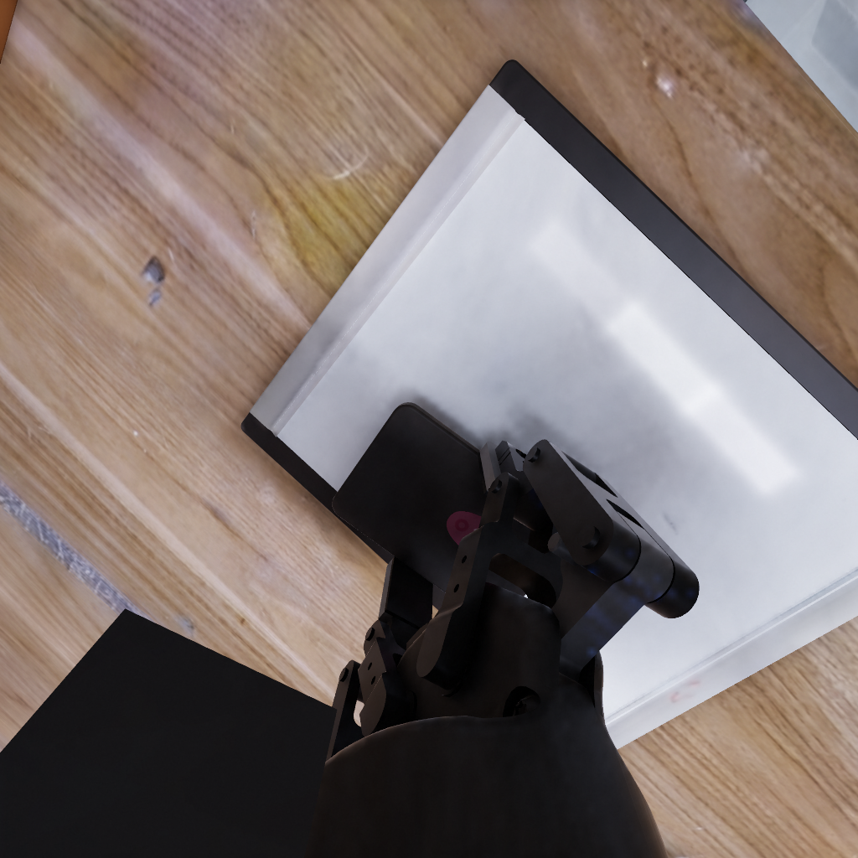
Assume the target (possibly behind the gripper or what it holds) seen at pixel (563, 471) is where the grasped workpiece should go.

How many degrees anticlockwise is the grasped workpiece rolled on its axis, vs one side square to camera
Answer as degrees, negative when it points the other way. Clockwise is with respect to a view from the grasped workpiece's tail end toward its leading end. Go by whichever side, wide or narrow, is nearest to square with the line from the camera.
-21
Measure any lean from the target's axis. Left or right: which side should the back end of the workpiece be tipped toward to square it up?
Left
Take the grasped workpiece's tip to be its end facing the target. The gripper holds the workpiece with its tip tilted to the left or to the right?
The tip is tilted to the left.
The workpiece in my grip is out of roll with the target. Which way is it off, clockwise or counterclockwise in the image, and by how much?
Counterclockwise, by 7°.
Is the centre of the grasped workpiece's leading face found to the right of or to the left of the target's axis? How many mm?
left, 48.5 mm
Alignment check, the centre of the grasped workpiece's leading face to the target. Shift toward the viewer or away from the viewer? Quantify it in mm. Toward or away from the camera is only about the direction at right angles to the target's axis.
toward, 17.9 mm
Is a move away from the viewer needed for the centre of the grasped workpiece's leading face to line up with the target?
no
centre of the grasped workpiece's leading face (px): [452, 513]
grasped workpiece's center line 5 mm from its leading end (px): [450, 518]
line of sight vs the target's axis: 21°
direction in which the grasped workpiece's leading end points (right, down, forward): [0.18, -0.28, 0.94]
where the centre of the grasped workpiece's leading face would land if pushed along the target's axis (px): [461, 490]
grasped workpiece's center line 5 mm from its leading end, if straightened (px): [450, 518]
